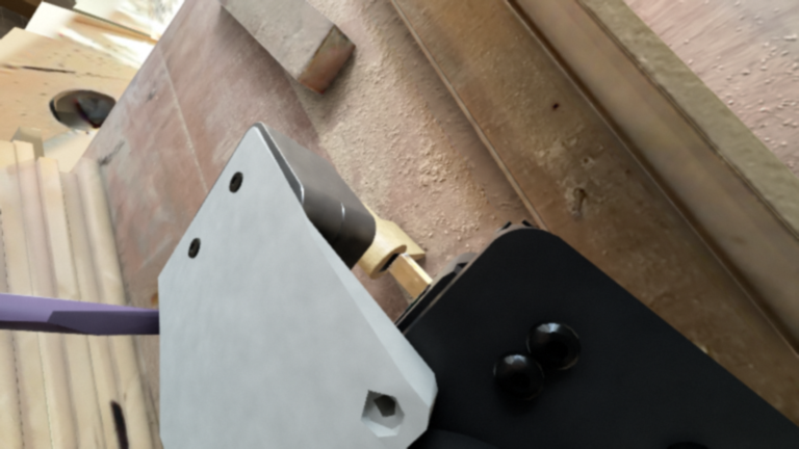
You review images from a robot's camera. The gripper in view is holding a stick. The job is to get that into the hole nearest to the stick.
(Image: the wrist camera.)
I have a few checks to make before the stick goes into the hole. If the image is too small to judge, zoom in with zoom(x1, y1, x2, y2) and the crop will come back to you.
zoom(360, 210, 470, 320)
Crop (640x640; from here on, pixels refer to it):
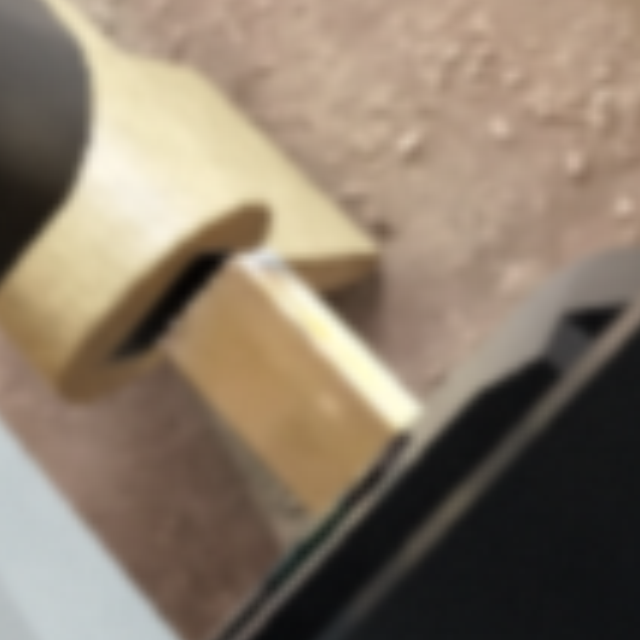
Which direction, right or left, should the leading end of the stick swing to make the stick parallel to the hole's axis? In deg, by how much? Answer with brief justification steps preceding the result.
Leading end at (209, 292)
20 mm back along its center line: (359, 449)
If it were straight, that would be at (359, 449)
The difference has a component of 0.2 px left
At about 11.25 px/mm, that's 0.2 / 11.25 = 0.0 mm
Its rear end leans asin(0.0 / 20) = 0° that way
Answer: 0°
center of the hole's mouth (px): (171, 305)
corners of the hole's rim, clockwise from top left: (195, 255), (234, 250), (148, 352), (105, 362)
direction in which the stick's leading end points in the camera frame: [-0.67, -0.66, 0.34]
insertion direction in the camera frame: [-0.68, -0.66, 0.34]
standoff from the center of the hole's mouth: 4.6 mm
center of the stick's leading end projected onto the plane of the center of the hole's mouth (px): (176, 259)
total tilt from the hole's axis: 0°
